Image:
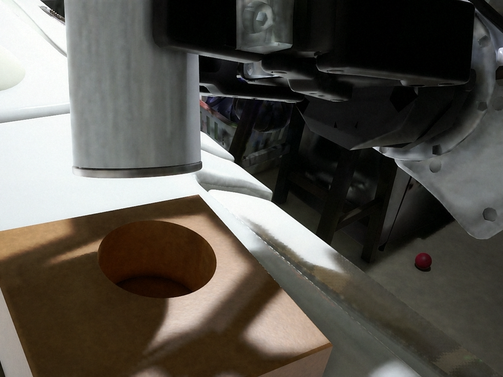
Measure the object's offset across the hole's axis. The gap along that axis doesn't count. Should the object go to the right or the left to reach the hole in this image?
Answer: The right
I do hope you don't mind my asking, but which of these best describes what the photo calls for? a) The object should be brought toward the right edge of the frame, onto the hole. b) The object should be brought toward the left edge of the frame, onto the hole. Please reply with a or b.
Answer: a
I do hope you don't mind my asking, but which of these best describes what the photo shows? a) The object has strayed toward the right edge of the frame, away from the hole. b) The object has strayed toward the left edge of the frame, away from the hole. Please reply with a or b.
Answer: b
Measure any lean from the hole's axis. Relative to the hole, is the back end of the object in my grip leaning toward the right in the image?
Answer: No
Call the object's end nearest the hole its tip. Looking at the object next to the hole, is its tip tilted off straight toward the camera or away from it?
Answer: Its tip is tilted off toward the camera.
